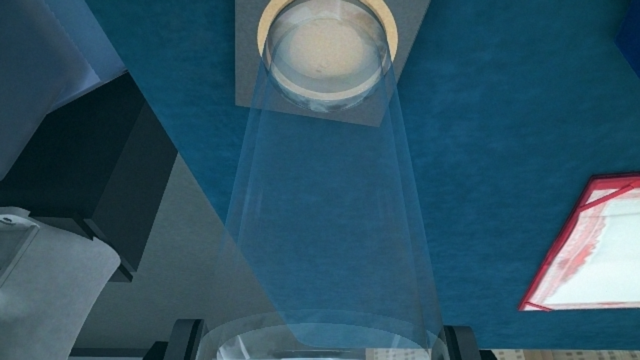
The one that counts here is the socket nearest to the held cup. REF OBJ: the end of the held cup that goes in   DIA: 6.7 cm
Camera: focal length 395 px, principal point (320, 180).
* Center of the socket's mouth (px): (327, 46)
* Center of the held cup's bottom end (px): (326, 52)
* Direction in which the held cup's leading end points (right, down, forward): [0.02, -0.74, 0.67]
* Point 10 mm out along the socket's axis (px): (326, 57)
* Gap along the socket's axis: 9.8 mm
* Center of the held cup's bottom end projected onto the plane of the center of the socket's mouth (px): (326, 42)
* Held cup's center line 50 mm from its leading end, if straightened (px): (322, 115)
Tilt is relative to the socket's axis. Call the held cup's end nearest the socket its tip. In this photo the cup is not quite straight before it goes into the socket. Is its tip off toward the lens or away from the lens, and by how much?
Away from the lens, 5°
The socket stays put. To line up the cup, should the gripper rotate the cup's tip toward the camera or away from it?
Rotate the tip 5° toward the camera.
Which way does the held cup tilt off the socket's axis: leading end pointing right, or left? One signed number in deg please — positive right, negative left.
-1
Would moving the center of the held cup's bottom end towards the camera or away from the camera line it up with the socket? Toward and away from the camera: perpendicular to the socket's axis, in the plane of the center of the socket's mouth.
Away
